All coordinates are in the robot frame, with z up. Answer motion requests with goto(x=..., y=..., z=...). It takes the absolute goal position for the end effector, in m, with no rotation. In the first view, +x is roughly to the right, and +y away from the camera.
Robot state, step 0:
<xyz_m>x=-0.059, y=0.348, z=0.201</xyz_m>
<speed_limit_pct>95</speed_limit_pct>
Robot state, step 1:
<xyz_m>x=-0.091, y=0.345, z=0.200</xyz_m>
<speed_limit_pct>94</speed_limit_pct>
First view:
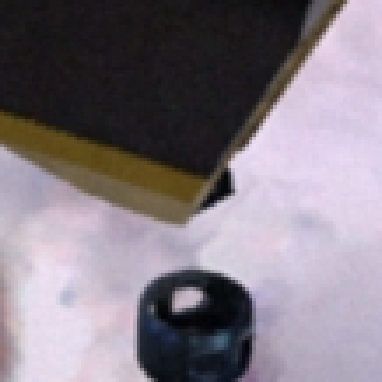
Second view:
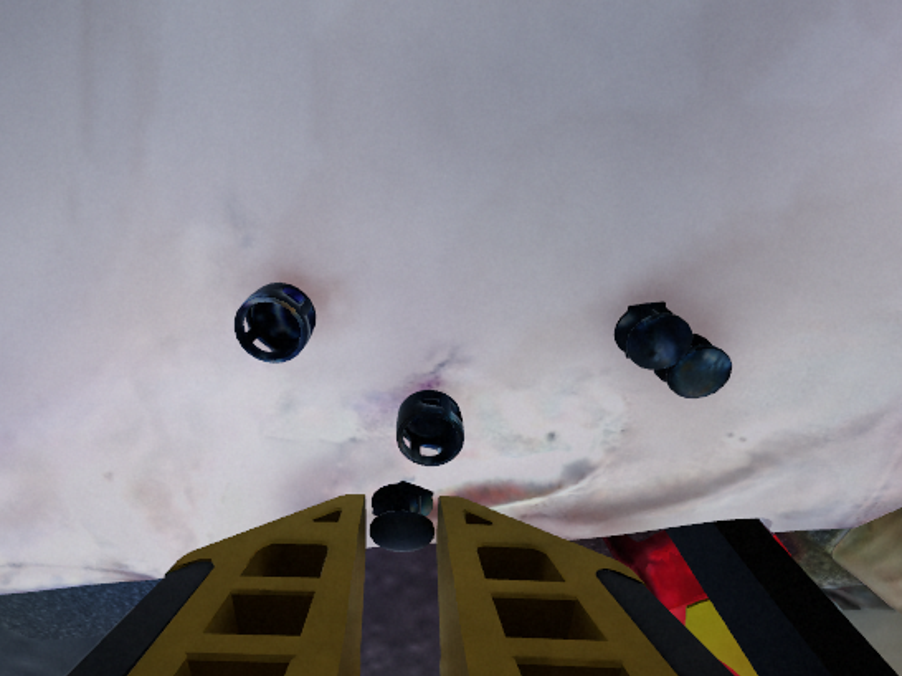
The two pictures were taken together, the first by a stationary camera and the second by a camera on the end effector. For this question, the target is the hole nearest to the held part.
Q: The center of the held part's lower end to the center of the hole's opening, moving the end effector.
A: goto(x=-0.089, y=0.337, z=0.186)
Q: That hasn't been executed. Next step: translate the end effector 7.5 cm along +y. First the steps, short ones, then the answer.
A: Now at x=-0.091, y=0.345, z=0.200
Move by x=0.000, y=0.075, z=0.000
x: -0.091 + 0.000 = -0.091
y: 0.345 + 0.075 = 0.420
z: 0.200 + 0.000 = 0.200
So: goto(x=-0.091, y=0.420, z=0.200)
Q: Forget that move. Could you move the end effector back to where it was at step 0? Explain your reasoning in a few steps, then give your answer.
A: Now at x=-0.091, y=0.345, z=0.200
Move by x=0.032, y=0.003, z=0.001
x: -0.091 + 0.032 = -0.059
y: 0.345 + 0.003 = 0.348
z: 0.200 + 0.001 = 0.201
So: goto(x=-0.059, y=0.348, z=0.201)
